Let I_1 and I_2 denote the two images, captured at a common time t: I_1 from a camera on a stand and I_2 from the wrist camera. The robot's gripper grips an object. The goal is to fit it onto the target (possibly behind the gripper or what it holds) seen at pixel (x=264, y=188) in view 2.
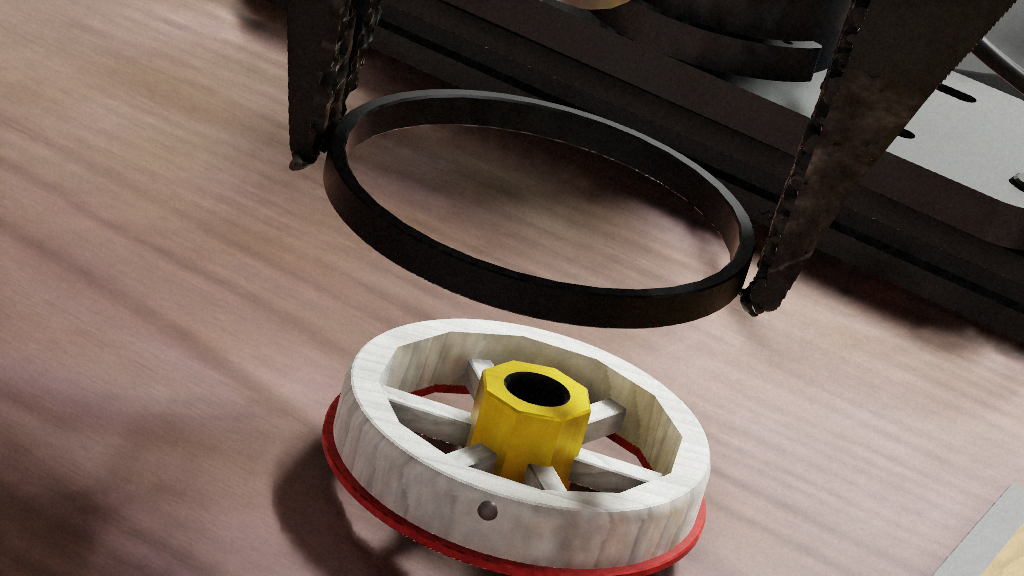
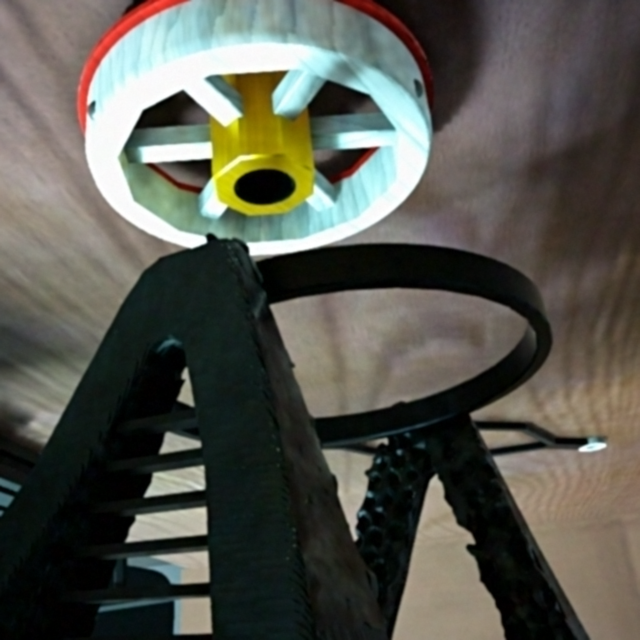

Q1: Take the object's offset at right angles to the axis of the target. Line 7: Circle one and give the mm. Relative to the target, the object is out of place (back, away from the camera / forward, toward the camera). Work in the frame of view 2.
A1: Back, away from the camera, 3 mm
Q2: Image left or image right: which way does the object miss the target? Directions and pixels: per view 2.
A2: Image right
